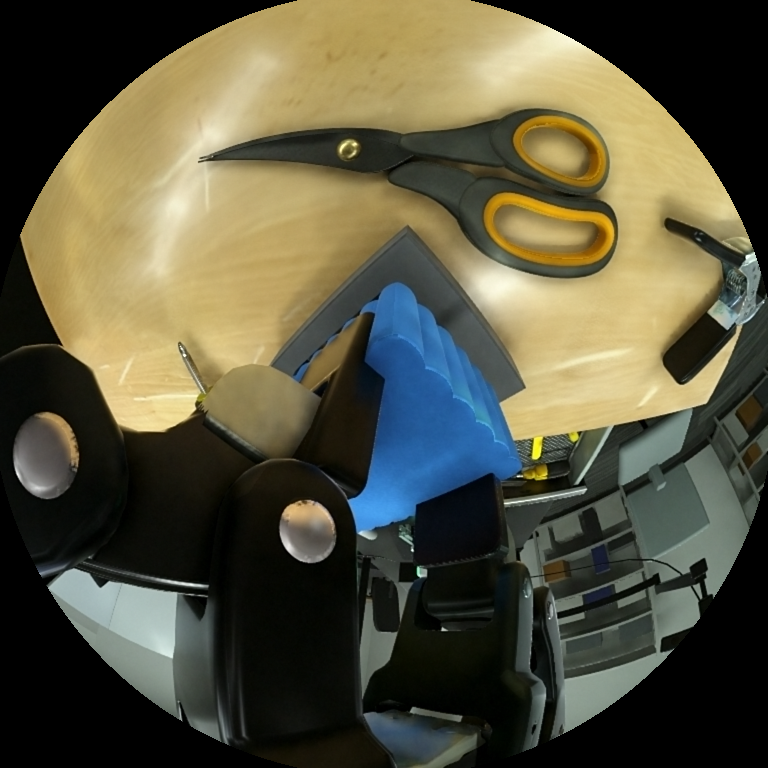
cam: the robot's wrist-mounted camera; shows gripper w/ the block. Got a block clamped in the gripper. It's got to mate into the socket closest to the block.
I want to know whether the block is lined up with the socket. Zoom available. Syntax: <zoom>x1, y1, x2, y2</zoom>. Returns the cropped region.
<zoom>130, 130, 530, 530</zoom>
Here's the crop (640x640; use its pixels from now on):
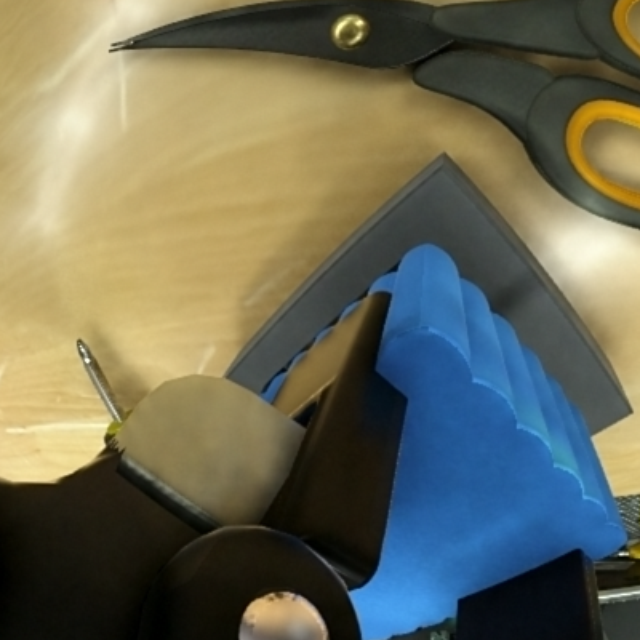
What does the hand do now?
Swing the block's back end 2° away from the camera, pivoting on its leading end. Shift the block 13.7 mm away from the camera. Then guide it straight in.
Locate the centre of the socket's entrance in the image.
(393, 391)
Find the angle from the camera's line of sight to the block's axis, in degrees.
42
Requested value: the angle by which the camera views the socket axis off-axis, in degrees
38
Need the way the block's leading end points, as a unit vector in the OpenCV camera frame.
[0.06, -0.61, 0.79]
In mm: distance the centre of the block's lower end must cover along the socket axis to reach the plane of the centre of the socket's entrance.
30.3 mm
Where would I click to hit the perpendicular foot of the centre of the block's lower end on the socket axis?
(377, 478)
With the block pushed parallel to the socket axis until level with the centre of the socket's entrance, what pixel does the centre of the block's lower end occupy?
(403, 348)
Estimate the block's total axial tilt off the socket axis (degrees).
3
